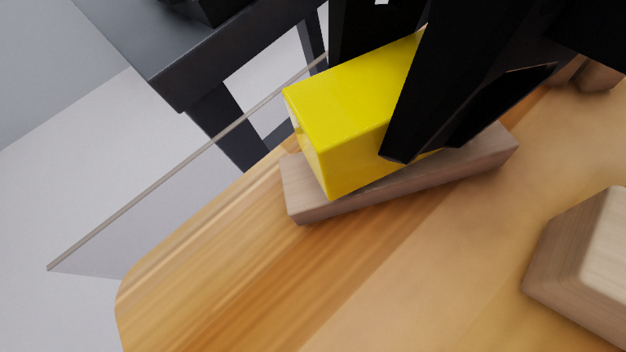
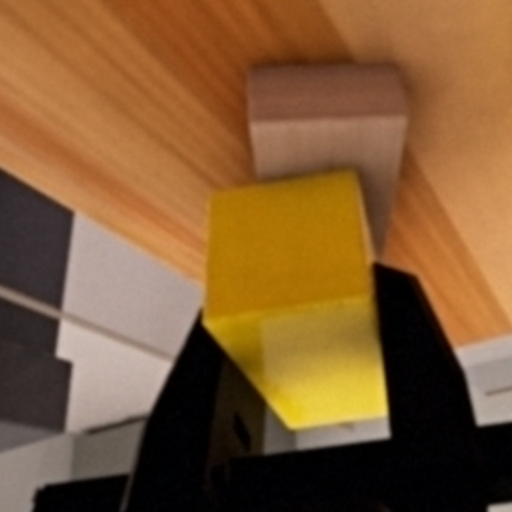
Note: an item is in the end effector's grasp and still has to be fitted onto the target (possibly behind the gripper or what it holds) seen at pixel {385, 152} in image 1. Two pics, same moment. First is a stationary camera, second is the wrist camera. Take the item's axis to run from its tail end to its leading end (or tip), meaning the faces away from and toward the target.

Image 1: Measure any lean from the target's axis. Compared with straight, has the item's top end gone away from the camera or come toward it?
Away
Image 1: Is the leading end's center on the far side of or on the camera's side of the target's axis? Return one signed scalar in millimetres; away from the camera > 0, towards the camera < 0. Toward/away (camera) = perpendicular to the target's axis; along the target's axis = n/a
+3.6
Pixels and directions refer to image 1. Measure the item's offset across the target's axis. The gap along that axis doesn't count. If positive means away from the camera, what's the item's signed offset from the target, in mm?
+3.6 mm
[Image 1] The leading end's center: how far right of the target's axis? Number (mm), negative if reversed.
-1.2
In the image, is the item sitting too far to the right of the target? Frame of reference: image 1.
No
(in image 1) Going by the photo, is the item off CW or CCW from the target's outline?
It's off 11° CCW.
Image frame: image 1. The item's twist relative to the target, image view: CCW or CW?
CCW
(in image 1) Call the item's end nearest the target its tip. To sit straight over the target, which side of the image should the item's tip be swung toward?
Right
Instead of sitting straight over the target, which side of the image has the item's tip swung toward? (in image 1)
Left
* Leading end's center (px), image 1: (383, 140)
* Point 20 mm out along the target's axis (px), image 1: (387, 118)
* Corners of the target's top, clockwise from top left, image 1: (276, 157), (476, 92), (523, 145), (286, 216)
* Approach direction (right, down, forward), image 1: [0.23, 0.48, 0.85]
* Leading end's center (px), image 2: (313, 263)
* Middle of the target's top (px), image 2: (328, 252)
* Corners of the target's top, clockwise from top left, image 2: (246, 124), (411, 117), (372, 322), (279, 330)
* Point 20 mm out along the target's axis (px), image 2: (335, 326)
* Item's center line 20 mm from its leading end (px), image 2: (318, 336)
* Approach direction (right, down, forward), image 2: [-0.11, -0.89, 0.44]
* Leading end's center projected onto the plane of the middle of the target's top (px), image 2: (312, 252)
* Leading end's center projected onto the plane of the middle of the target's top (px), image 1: (382, 144)
